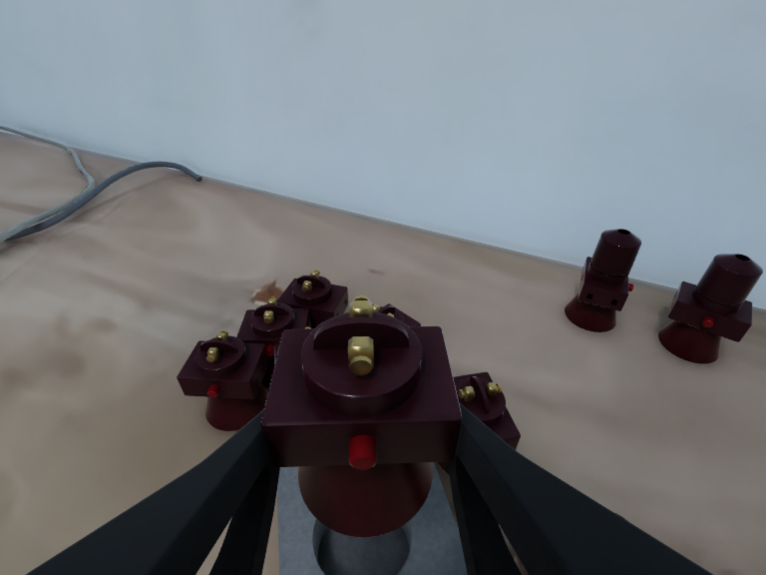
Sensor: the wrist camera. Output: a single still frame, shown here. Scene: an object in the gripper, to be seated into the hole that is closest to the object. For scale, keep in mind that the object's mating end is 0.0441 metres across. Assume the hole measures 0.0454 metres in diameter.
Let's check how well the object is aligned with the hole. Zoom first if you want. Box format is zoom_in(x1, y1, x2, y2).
zoom_in(120, 165, 530, 575)
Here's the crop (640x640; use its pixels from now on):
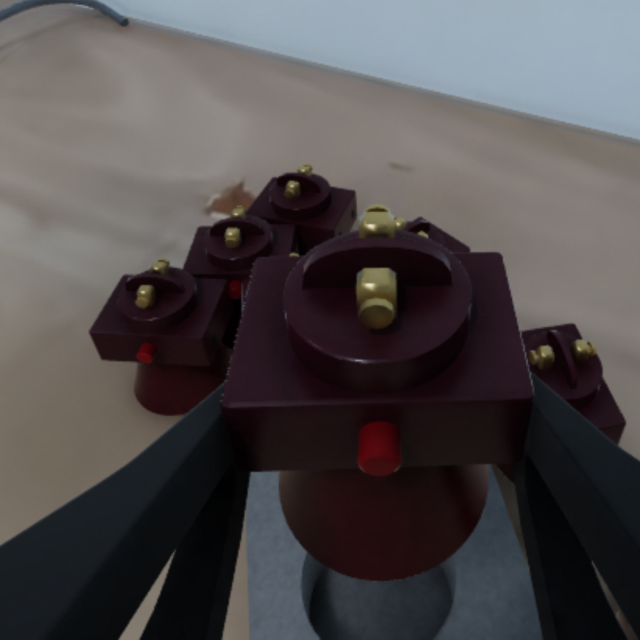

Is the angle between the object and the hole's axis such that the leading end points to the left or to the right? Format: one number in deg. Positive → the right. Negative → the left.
0

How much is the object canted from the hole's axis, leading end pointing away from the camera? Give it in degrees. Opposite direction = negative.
-1

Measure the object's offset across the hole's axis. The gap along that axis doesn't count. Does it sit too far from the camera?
No.

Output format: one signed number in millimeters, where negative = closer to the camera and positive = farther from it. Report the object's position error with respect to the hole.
-10
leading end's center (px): (384, 470)
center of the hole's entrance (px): (378, 572)
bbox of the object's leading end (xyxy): [279, 383, 487, 583]
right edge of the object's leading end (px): (486, 461)
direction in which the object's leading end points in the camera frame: [-0.01, 0.81, 0.59]
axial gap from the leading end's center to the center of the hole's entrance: 73 mm
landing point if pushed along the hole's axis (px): (390, 608)
